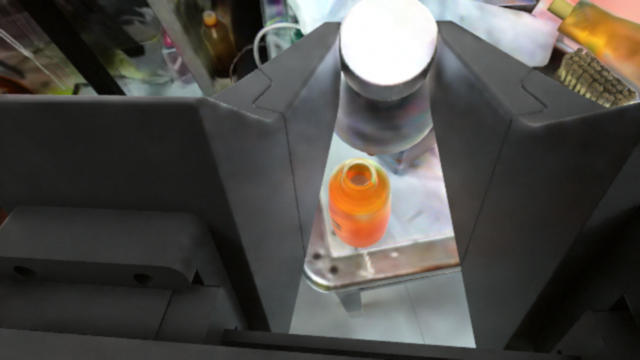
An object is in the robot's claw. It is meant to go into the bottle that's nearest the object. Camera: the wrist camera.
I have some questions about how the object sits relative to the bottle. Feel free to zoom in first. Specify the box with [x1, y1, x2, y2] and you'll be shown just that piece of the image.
[320, 100, 420, 200]
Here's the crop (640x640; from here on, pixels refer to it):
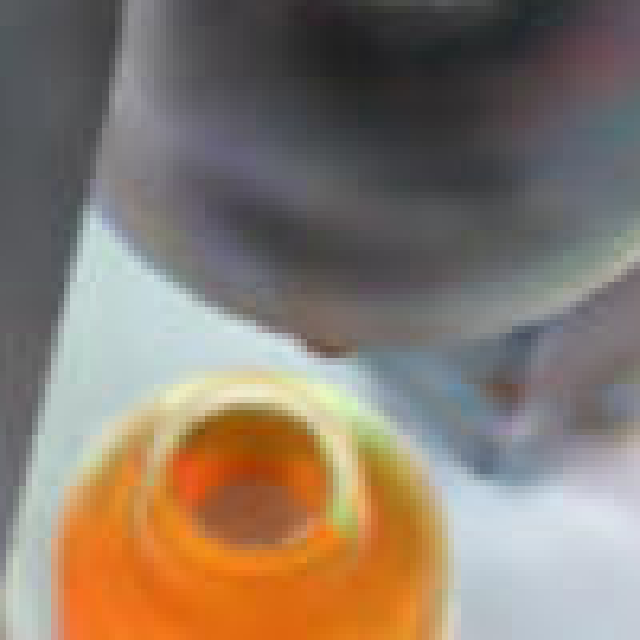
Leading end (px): (332,322)
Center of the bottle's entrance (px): (253,474)
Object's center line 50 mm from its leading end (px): (345,164)
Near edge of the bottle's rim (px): (250,546)
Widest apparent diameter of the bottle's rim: 154 px
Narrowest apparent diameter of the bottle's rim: 139 px
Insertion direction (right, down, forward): [0.09, 0.38, 0.92]
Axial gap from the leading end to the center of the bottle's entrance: 33.4 mm

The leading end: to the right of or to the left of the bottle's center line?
Right

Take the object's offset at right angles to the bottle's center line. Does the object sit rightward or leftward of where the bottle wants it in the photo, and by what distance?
Rightward, 6.5 mm

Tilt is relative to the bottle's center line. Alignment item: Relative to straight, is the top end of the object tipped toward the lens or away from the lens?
The top end is tipped 15° toward the lens.

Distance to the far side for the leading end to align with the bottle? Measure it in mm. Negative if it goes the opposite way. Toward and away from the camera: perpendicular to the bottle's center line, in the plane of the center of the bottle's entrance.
0.3
